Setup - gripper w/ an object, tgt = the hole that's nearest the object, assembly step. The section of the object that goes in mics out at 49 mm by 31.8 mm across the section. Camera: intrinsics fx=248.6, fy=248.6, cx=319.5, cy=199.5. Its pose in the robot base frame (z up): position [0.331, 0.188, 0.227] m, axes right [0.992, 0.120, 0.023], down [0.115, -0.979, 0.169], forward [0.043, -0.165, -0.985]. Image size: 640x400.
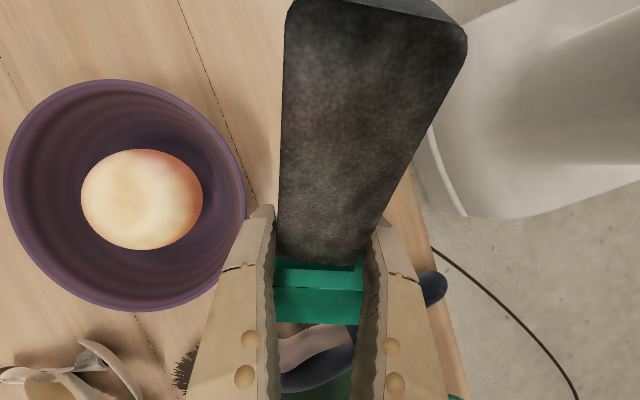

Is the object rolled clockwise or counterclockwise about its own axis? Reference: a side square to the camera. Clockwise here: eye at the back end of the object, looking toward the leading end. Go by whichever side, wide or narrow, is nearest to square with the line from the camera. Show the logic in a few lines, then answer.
Across its leading end, its midline runs from (283, 238) to (347, 246)
Square to the camera, that would run from (284, 233) to (347, 250)
So it's rolled about 9° counterclockwise
Answer: Counterclockwise

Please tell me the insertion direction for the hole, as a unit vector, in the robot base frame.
[0.05, -0.87, -0.48]

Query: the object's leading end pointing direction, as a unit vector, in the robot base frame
[-0.04, -0.77, -0.63]

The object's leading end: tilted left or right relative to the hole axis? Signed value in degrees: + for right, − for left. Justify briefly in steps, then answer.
Leading end at (315, 242)
50 mm back along its center line: (329, 190)
If it were straight, that would be at (321, 178)
The difference has a component of 8.8 px right
At about 1.94 px/mm, that's 8.8 / 1.94 = 4.5 mm
Its back end leans asin(4.5 / 50) = 5° that way, so its leading end points left
Answer: -5

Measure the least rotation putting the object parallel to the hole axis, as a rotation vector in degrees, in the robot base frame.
[-10, -3, 4]

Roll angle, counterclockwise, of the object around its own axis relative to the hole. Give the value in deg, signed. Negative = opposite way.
-1

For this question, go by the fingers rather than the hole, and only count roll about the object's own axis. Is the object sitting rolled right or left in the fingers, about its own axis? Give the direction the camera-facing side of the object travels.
Left

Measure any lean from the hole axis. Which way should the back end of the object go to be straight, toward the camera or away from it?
Away from the camera, by 10°.

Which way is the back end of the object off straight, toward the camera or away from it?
Toward the camera, by 10°.

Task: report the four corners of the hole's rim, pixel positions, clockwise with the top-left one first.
(279, 228), (350, 232), (355, 271), (272, 268)

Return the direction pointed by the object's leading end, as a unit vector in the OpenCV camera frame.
[-0.15, 0.65, 0.75]

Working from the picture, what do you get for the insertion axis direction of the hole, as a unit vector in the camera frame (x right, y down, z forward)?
[-0.07, 0.78, 0.62]

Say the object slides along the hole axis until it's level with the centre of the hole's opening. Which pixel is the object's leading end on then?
(315, 246)

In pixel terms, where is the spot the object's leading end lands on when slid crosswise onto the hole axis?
(314, 244)
